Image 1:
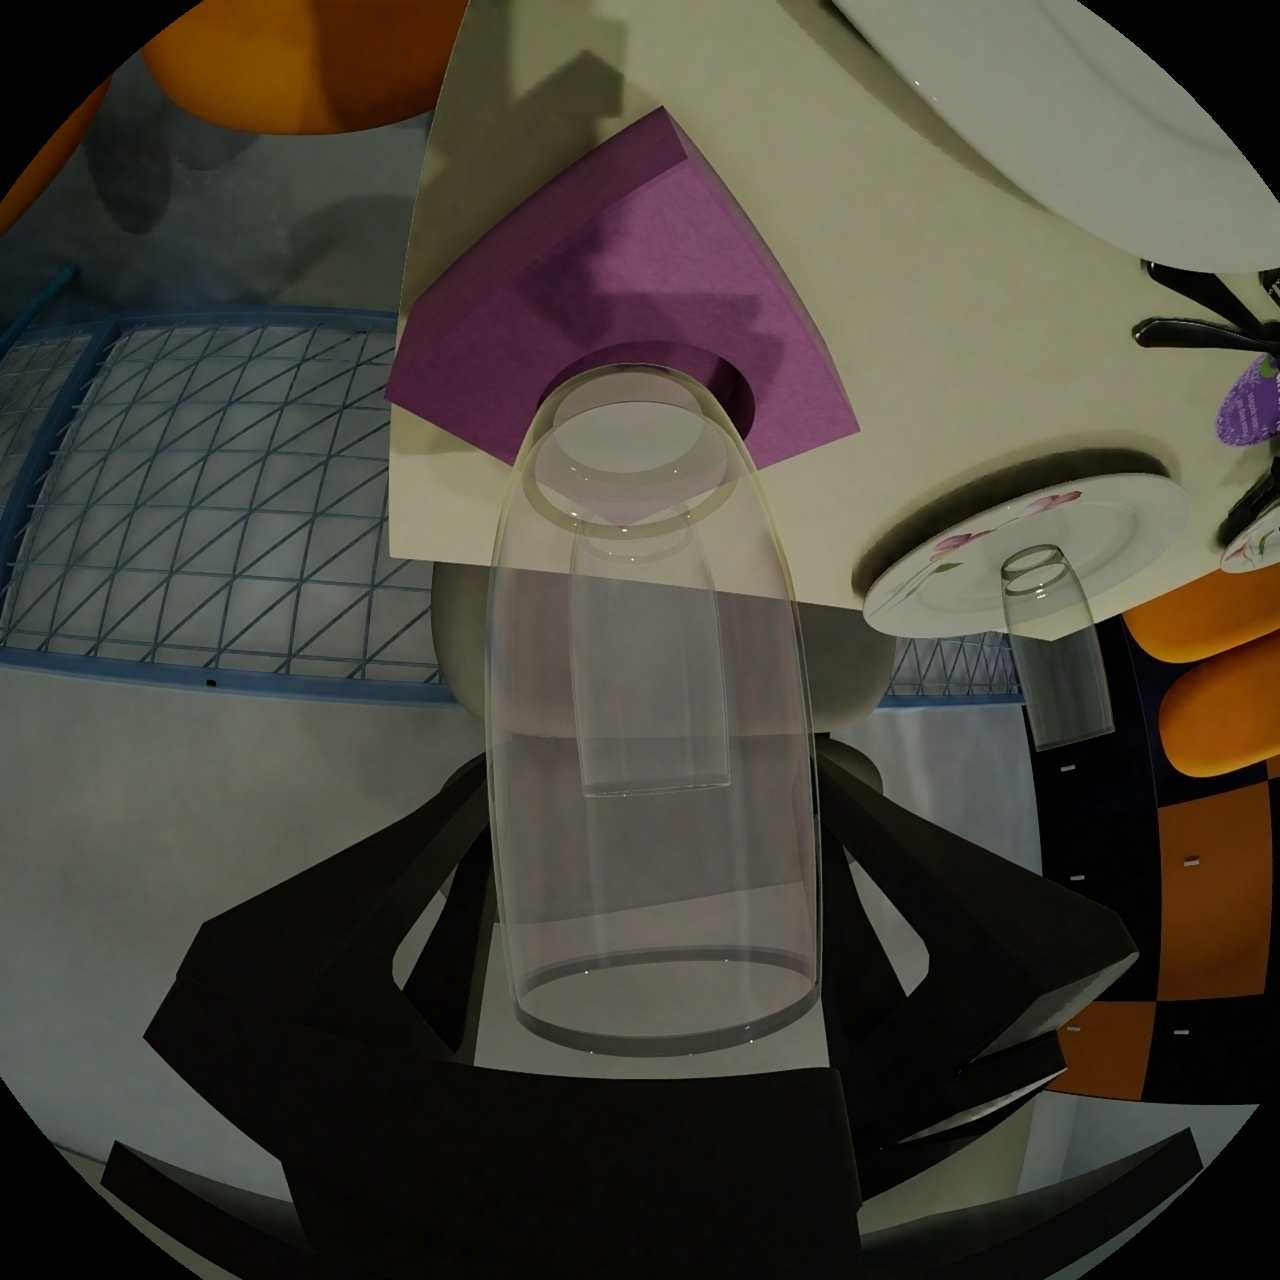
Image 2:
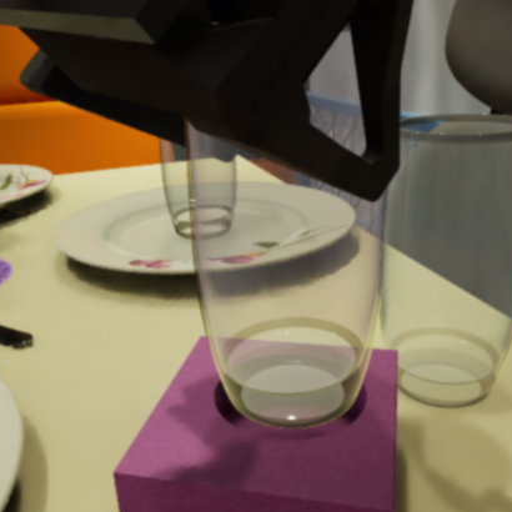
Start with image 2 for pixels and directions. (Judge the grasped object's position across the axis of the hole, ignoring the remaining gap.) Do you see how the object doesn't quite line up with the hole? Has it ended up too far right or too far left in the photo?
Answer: It's ended up too far right.
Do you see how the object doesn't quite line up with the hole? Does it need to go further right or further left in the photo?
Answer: It needs to go further left.
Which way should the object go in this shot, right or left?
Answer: It should go left.
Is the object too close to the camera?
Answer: Yes.
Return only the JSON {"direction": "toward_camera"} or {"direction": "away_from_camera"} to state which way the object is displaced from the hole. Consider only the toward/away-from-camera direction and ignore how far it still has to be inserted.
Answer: {"direction": "toward_camera"}
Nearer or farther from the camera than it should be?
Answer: nearer
